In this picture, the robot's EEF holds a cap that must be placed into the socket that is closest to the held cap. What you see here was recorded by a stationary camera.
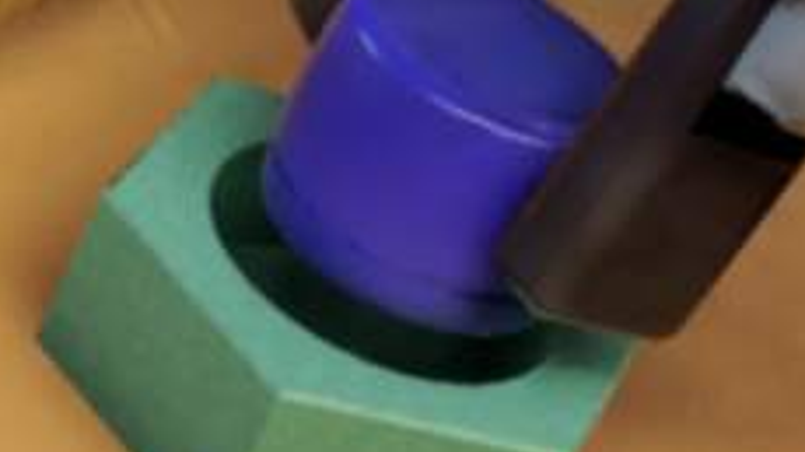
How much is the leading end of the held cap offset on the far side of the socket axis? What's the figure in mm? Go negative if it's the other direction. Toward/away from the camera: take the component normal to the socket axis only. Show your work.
Bottom at (407,235), socket at (386,257)
Gap along the axis ≈ 1.8 mm
Pushed straight in, it lands at (399,251)
Its miss has a component of 11.6 px further from the camera
Scale that way ≈ 5.58 px/mm
Offset = 11.6 / 5.58 = 2.1 mm
Answer: 2.1
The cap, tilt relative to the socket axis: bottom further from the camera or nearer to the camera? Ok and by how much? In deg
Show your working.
If it were straight, the cap would be seen about 60° from end-on
It's seen about 61° from end-on
Its top leans 61 - 60 = 1° further from the camera, so its bottom points nearer to the camera
Answer: 1 deg nearer
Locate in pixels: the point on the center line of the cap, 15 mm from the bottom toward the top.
(472,105)
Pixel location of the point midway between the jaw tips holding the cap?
(474,187)
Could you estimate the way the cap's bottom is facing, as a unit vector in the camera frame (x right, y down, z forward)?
[-0.41, 0.81, 0.41]
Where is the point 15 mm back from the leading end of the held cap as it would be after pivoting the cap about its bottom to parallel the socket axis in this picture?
(472,108)
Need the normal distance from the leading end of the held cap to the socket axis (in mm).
2.2
